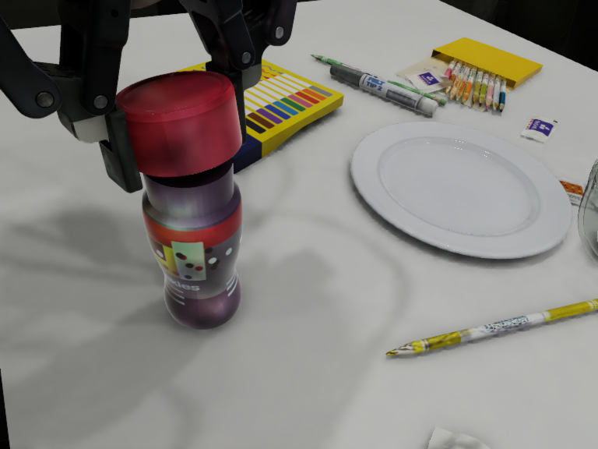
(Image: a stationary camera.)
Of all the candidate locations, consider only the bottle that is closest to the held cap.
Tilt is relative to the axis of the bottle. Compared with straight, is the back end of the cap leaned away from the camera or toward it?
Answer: Away from the camera
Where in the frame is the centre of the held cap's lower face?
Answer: [187, 147]
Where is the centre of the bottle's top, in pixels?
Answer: [188, 159]
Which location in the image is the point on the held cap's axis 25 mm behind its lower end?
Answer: [174, 94]
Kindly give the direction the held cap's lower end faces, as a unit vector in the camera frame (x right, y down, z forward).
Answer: [0.07, 0.79, 0.60]
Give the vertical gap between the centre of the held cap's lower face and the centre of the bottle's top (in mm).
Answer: 6 mm
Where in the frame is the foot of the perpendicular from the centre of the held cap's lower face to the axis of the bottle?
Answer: [187, 148]
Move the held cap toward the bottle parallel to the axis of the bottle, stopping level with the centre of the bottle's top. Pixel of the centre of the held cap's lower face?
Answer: [188, 158]
